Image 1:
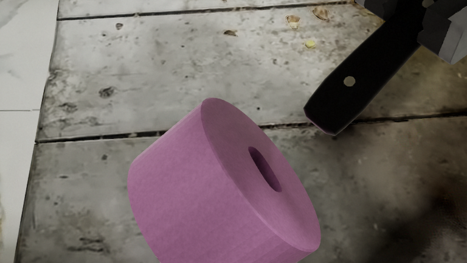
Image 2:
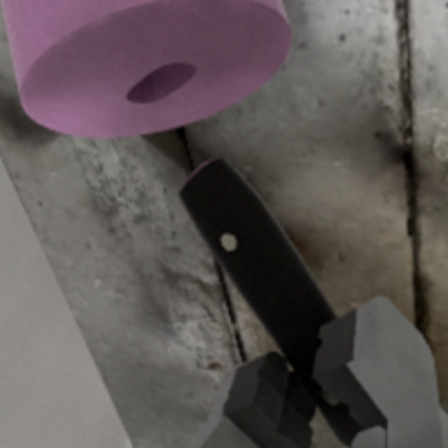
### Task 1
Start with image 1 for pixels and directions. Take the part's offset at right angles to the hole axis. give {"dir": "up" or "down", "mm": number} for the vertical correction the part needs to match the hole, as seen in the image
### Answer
{"dir": "down", "mm": 3}
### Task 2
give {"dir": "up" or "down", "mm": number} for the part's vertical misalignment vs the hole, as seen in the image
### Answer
{"dir": "up", "mm": 3}
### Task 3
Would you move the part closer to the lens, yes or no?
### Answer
Yes
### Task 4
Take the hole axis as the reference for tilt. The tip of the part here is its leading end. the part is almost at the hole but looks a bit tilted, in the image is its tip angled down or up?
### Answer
its tip is angled down.
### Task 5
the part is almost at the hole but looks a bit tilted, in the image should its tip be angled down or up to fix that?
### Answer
its tip should be angled up.
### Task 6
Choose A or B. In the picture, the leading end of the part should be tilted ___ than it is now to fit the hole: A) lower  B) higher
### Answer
B
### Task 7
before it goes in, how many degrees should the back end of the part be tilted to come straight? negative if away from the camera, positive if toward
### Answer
+16°
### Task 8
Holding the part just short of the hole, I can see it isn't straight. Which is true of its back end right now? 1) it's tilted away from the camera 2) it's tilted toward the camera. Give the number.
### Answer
1
